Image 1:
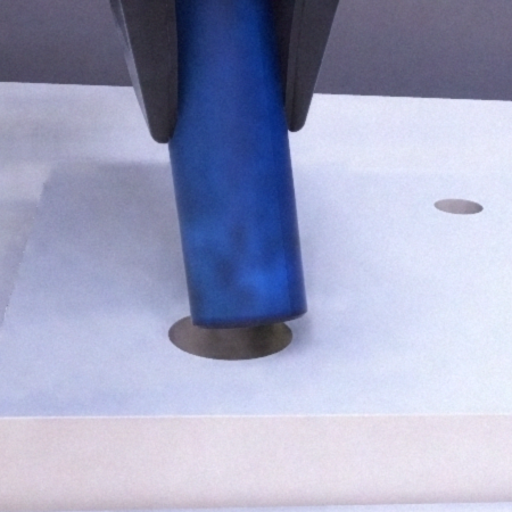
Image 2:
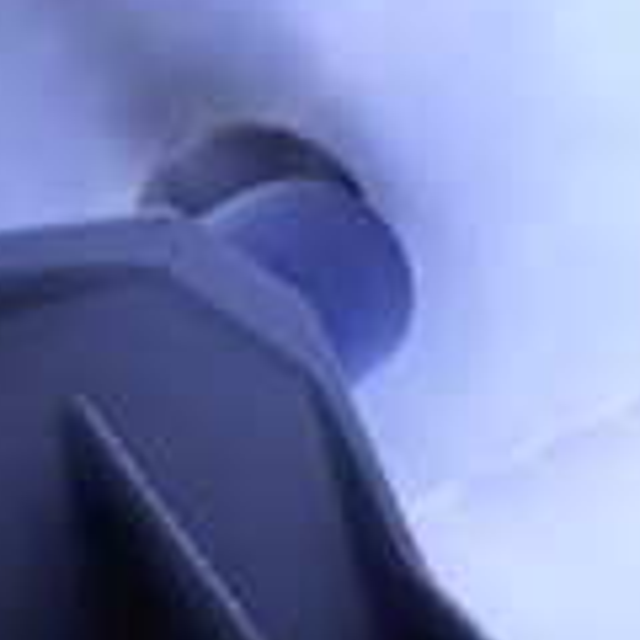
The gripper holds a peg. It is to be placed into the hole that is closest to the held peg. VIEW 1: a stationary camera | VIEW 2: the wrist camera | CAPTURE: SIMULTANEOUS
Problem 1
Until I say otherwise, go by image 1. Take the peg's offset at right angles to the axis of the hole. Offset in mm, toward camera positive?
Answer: 3.9 mm
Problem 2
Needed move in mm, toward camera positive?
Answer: -3.9 mm
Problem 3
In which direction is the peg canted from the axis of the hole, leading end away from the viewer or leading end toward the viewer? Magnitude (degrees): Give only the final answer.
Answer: toward, 17°
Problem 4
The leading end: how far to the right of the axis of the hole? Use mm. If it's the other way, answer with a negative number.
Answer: 2.7
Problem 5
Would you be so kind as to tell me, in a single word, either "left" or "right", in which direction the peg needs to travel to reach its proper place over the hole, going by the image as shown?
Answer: left
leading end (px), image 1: (250, 320)
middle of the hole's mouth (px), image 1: (230, 333)
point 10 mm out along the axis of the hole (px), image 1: (231, 266)
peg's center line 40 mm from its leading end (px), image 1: (213, 15)
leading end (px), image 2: (307, 287)
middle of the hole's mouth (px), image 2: (252, 236)
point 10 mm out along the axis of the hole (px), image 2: (238, 295)
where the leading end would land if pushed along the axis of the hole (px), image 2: (311, 265)
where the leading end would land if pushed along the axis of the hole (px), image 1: (250, 345)
